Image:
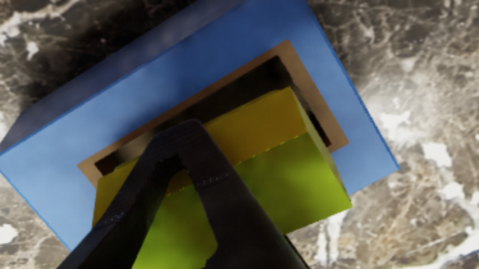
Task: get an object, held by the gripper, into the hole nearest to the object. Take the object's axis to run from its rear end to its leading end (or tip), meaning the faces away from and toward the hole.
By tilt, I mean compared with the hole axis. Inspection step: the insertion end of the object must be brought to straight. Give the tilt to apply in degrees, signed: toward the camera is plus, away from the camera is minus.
-14°
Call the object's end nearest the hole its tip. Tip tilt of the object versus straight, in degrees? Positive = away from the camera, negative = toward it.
-14°
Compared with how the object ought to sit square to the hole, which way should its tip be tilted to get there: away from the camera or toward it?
Away from the camera
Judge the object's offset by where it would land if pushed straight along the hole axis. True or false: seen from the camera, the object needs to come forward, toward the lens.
False
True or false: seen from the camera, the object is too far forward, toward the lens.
True
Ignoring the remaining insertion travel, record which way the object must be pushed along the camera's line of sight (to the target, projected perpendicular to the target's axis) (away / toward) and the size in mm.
Away, 3.2 mm
